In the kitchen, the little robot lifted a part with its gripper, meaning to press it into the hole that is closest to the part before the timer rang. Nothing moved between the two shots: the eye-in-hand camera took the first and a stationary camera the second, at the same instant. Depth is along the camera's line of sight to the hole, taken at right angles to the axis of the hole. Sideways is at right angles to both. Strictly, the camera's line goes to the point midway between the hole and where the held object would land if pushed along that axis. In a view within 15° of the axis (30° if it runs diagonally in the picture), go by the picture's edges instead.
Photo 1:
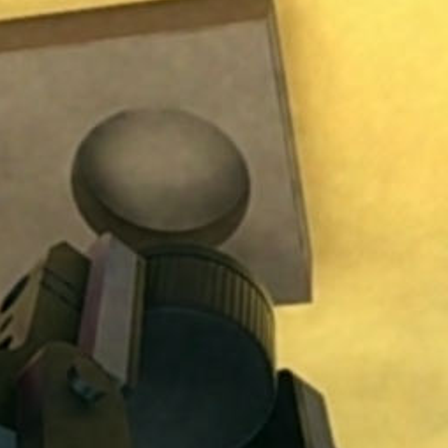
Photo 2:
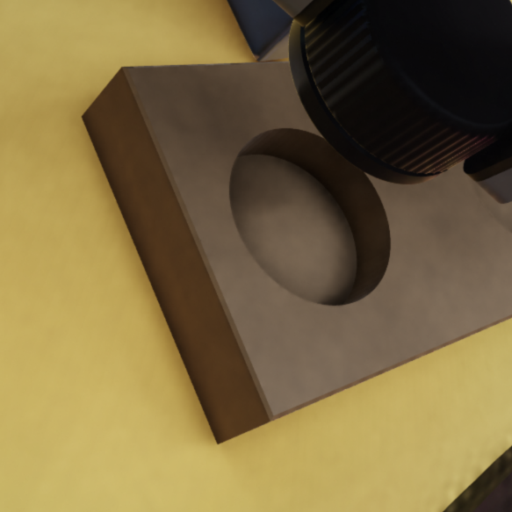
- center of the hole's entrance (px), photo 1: [160, 186]
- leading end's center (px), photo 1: [180, 322]
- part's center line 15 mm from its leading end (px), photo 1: [174, 381]
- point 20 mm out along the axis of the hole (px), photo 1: [145, 249]
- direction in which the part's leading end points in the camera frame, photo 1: [0.05, -0.44, 0.90]
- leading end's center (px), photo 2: [378, 86]
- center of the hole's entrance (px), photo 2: [315, 215]
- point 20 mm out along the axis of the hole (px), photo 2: [389, 164]
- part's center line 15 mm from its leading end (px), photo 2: [447, 34]
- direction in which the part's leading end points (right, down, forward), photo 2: [-0.65, 0.28, 0.70]
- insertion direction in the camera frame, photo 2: [-0.67, 0.33, 0.67]
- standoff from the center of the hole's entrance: 29 mm
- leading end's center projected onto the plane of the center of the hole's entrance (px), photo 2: [272, 172]
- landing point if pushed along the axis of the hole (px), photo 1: [196, 224]
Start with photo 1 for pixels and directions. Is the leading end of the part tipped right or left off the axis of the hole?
left
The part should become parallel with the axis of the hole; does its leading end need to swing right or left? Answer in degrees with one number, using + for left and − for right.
-2
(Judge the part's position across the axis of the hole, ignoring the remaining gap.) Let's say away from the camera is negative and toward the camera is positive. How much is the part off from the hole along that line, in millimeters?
-6 mm
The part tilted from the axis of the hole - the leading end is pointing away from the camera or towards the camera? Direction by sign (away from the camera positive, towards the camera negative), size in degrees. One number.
3
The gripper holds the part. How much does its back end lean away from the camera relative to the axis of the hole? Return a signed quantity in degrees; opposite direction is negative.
-3
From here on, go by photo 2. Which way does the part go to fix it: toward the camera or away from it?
Away from the camera, 2 mm.
